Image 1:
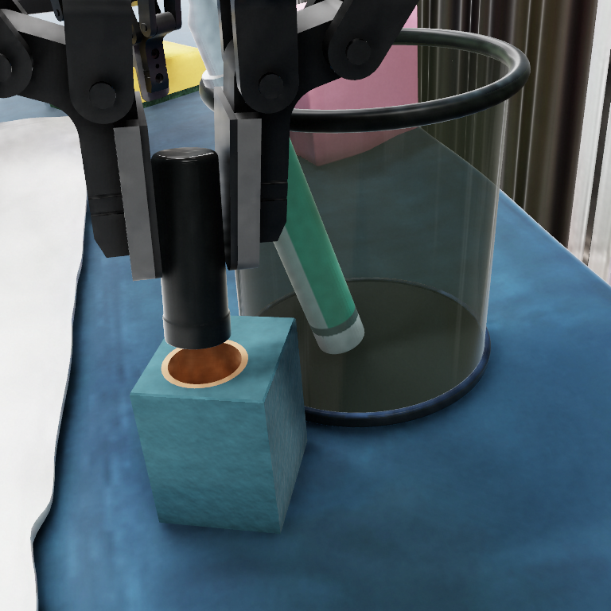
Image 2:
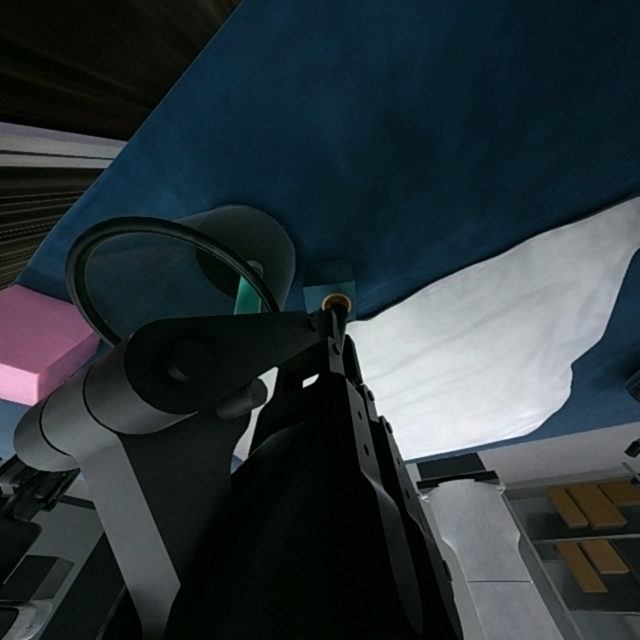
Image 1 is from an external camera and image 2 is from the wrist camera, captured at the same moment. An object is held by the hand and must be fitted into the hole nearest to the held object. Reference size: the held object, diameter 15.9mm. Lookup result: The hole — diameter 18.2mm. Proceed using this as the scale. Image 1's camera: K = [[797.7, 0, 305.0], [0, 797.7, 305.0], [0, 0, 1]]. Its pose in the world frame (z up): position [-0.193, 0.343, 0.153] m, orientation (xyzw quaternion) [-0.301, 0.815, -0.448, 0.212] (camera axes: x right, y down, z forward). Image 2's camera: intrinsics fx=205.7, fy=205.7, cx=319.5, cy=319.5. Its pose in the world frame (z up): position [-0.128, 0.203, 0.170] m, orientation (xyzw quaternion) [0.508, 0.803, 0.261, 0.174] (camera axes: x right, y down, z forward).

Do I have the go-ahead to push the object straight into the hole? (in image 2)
No. Swing the object's rear end 10° to the right, pivoting on its leading end. Then guide it straight in.
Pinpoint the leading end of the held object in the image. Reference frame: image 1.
[198, 336]
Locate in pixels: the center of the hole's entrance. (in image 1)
[204, 362]
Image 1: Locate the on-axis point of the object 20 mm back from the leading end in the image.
[192, 257]
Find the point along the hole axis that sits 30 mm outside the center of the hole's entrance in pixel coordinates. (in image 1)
[186, 253]
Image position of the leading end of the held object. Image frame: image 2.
[337, 312]
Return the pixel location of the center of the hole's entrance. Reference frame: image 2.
[336, 306]
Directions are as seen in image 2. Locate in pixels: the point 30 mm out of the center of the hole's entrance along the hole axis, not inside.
[339, 332]
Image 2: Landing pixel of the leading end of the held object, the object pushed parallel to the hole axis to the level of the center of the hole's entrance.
[336, 306]
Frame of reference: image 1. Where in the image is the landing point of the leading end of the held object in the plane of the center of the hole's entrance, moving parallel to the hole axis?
[202, 362]
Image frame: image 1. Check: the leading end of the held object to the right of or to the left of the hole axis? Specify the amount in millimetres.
0.5 mm left
